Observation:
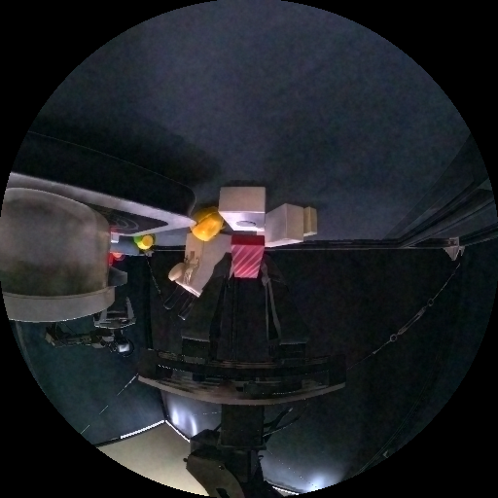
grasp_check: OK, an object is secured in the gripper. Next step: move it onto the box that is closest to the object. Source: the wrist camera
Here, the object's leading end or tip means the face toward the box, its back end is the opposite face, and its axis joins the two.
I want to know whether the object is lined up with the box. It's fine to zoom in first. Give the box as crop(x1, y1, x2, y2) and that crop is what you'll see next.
crop(200, 190, 300, 290)
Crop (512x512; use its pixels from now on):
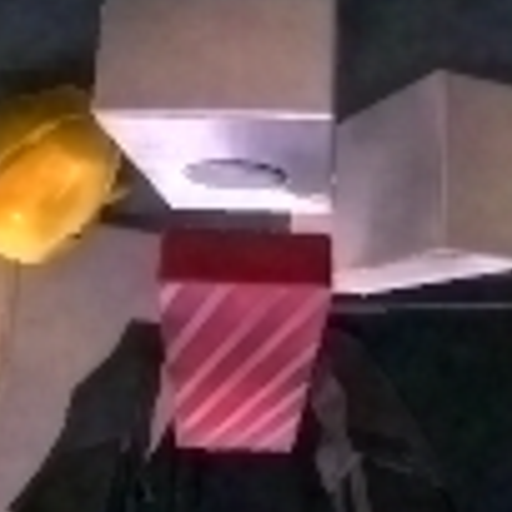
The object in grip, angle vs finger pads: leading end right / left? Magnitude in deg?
0 deg
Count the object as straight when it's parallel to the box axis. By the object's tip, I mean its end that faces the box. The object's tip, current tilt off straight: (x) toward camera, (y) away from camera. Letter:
y
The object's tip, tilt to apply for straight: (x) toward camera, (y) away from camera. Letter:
x
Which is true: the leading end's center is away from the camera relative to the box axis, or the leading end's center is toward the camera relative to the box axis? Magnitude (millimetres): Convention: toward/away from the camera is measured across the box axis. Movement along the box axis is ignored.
Can't tell exactly from this view: probably between 12.0 mm toward and 5.0 mm away. I'd look again from closer, or from another side.
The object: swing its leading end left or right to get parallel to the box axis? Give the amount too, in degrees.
1 deg right
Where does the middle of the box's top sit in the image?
(235, 179)
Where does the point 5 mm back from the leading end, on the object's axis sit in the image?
(239, 363)
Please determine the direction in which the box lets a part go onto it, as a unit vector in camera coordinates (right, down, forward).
[0.05, -0.99, 0.09]
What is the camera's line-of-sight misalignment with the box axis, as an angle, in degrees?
77
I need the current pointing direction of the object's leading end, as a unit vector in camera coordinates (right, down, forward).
[0.02, -0.89, 0.46]
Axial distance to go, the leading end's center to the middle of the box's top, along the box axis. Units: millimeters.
28.9 mm
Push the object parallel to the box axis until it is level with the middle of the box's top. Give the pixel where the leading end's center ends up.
(247, 182)
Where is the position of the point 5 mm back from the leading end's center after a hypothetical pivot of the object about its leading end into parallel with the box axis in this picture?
(238, 365)
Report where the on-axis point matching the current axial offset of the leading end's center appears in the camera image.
(227, 336)
